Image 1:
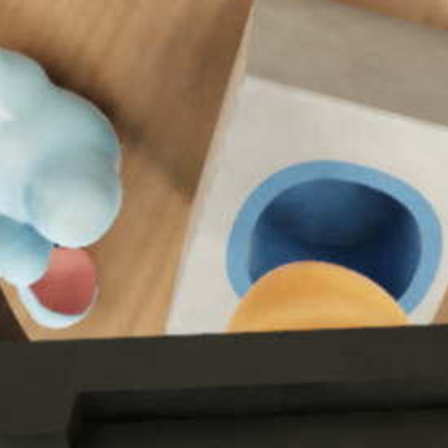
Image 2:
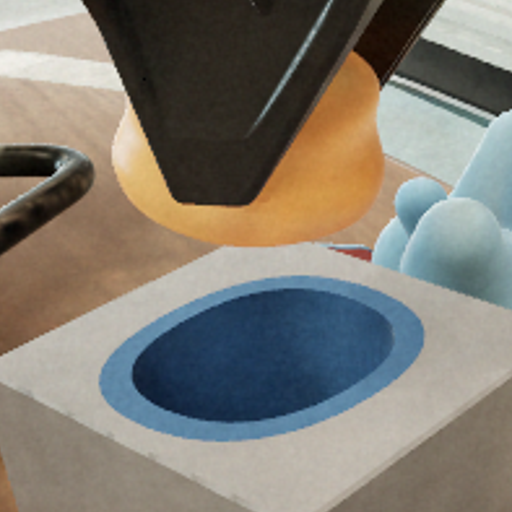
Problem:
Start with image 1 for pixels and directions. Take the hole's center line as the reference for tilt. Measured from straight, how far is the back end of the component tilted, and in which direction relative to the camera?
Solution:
13°, toward the camera

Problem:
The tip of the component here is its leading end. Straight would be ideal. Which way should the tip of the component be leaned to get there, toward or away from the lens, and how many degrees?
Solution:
Toward the lens, 13°

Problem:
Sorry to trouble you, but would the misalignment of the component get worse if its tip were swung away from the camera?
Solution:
Yes

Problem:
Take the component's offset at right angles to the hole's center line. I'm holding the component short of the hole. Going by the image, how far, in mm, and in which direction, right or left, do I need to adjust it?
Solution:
3.8 mm, right

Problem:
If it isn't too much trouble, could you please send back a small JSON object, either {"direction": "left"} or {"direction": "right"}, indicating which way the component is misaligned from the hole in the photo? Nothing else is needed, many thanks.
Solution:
{"direction": "left"}
